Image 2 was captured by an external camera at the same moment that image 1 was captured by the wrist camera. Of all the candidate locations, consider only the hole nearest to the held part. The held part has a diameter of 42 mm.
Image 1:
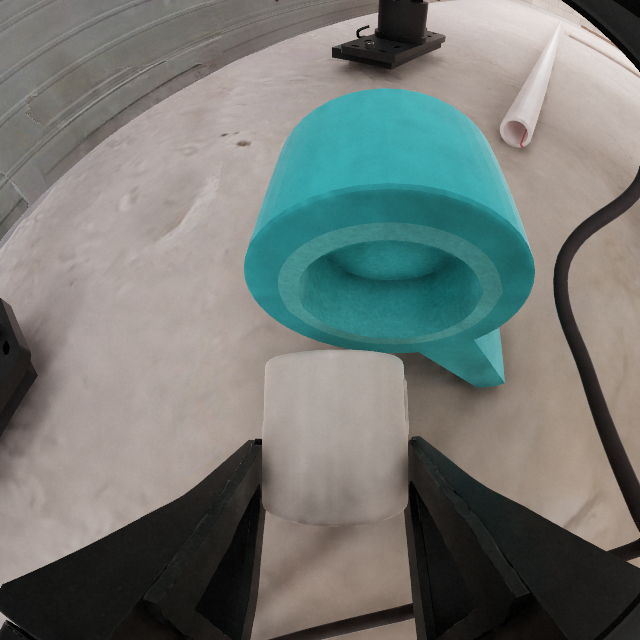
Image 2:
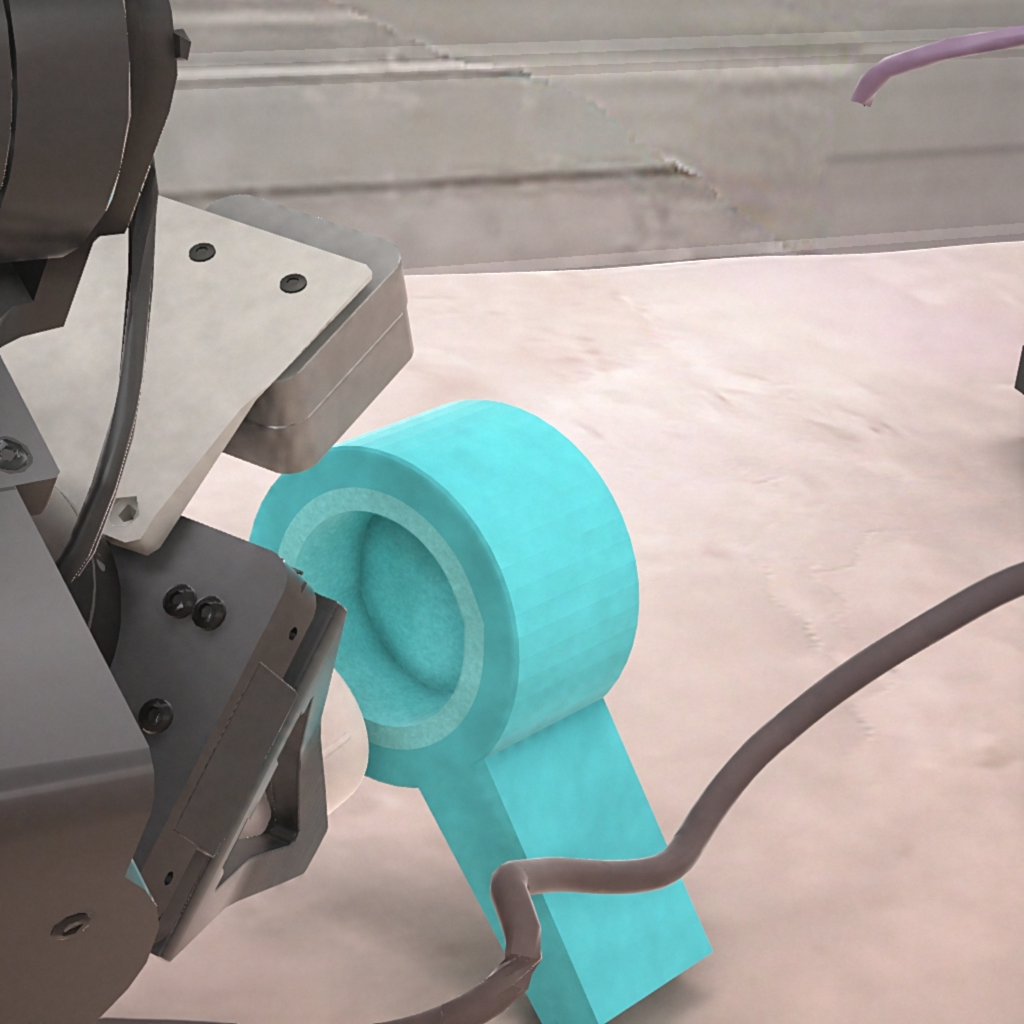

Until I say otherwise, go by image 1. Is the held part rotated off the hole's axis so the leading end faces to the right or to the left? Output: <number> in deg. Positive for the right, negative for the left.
-6

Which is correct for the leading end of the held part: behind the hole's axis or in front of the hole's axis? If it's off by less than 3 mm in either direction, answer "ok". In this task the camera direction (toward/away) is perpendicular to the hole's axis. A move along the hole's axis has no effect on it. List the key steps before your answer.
Image 1: leading end at (334, 364), hole at (389, 301)
Image 2: leading end at (287, 716), hole at (376, 619)
Let g be the gap along the axis, d the offset away from image 1's camera, and s the offset to the right in image 1
s ≈ -13.7 mm
In image 1 it looks 19.4 mm out along the axis: 0.86 g + 0.5 d + 0.05 s = 19.4
In image 2 it looks 10.9 mm across the axis (down is positive): 0.8 d + 0.6 s = 10.9
Solving: g = 9.5 mm, d = 23.9 mm
=> Behind

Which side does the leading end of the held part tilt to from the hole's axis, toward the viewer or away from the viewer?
Toward

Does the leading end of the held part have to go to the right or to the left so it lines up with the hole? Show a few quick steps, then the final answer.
Leading end at (334, 364), hole at (389, 301)
Gap along the axis ≈ 9.4 mm
Pushed straight in, it lands at (337, 336)
Its miss has a component of 48.9 px to the left
Scale that way ≈ 3.57 px/mm
Offset = 48.9 / 3.57 = 13.7 mm
=> Right

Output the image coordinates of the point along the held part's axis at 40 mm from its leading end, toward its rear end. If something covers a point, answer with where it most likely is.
(335, 496)

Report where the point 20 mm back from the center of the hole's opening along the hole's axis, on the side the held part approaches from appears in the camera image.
(386, 379)

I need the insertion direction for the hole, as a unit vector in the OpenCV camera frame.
[0.12, -0.89, 0.44]

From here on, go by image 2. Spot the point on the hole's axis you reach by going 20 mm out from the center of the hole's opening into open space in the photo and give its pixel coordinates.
(310, 648)

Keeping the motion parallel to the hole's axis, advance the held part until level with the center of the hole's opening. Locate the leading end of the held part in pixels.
(317, 702)
